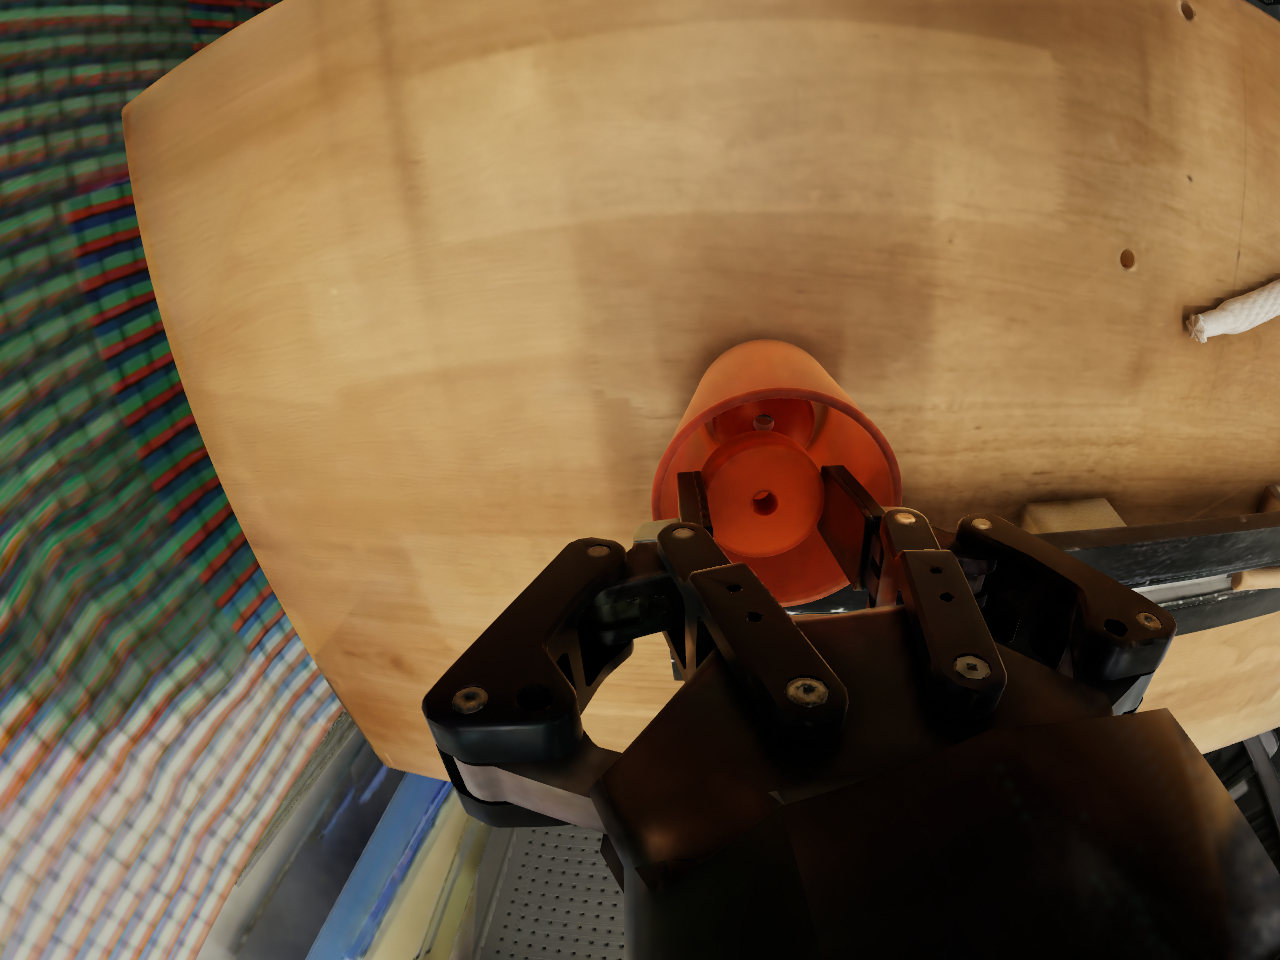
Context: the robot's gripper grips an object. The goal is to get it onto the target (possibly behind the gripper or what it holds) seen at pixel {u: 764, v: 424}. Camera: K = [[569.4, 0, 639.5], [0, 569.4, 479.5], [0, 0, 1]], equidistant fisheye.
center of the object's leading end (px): [758, 488]
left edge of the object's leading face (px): [696, 496]
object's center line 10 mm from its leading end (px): [764, 502]
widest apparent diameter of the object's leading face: 121 px
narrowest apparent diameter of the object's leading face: 110 px
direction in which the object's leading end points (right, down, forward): [0.00, -0.38, 0.93]
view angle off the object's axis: 26 deg
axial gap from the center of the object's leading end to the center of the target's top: 37.0 mm
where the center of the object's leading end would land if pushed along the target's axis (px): [755, 434]
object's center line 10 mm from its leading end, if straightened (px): [758, 506]
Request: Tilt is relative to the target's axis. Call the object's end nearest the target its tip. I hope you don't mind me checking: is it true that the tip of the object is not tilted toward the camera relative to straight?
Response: Yes
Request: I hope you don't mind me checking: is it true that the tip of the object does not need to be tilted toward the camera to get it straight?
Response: No
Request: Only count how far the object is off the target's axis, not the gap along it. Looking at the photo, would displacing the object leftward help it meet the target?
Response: No
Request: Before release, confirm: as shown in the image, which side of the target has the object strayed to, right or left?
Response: Left
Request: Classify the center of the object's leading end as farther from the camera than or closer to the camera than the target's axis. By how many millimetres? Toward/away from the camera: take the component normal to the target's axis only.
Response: 3.9 mm farther
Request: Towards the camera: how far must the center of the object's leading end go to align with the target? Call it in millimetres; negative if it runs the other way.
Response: 3.9
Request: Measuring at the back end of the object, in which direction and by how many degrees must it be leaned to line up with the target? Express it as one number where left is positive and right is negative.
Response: +10°
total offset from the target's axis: 5.3 mm
